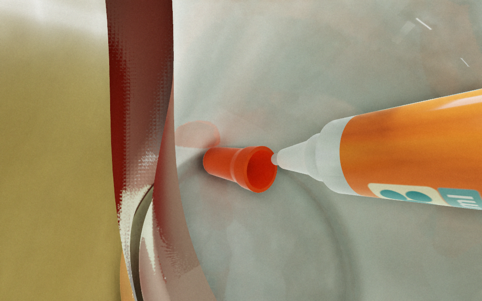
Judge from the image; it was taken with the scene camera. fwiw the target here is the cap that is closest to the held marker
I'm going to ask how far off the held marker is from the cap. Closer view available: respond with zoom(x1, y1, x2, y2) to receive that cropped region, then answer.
zoom(220, 90, 380, 250)
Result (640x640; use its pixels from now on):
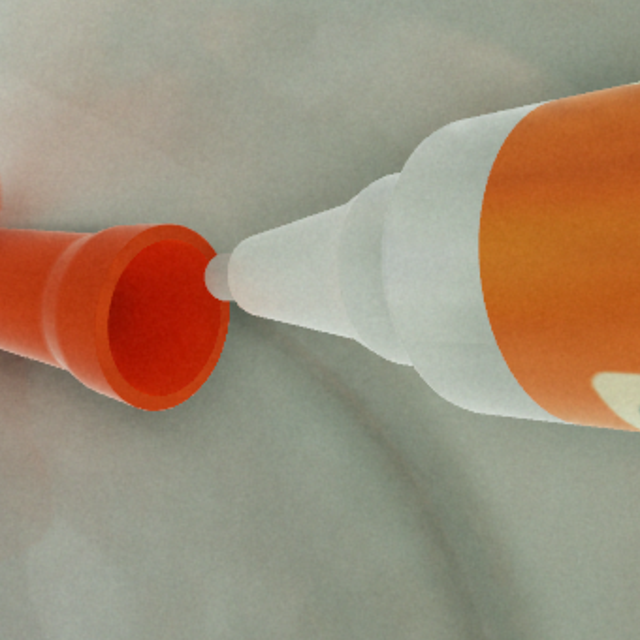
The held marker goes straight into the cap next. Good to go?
Not yet. Swing the held marker's back end 6° toward the bottom of the picture and 12° to the far side, pivoting on its leading end. Move the held marker 4 mm toward the bottom of the picture and 2 mm to the near side. Then push it straight in.
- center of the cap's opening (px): (167, 317)
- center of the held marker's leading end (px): (217, 277)
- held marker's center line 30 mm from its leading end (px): (578, 260)
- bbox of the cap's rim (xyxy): [107, 239, 220, 395]
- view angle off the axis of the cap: 46°
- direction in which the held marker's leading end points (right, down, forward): [-0.48, 0.06, 0.87]
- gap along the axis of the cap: 3 mm
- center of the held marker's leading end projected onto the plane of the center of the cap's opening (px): (194, 274)
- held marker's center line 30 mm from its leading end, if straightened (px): (630, 333)
